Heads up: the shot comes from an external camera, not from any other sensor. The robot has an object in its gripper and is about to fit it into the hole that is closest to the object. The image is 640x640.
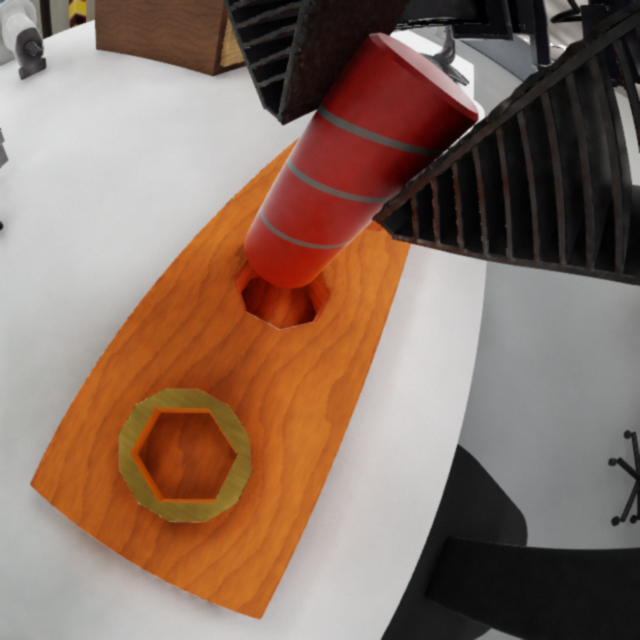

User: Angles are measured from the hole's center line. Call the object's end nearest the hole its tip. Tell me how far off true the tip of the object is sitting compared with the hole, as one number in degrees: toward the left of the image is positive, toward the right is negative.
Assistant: 12°
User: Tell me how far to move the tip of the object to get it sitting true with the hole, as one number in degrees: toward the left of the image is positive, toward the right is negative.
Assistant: -12°
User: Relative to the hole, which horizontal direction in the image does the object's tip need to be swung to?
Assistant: Right
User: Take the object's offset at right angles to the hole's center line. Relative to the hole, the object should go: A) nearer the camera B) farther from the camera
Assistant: A
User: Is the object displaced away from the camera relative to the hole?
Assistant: Yes
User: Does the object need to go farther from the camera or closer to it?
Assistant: Closer to the camera, by 8 mm.
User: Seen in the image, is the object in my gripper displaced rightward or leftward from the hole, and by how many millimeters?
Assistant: Leftward, 3 mm
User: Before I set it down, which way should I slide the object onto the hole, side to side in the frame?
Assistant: Right
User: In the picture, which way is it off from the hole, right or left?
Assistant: left
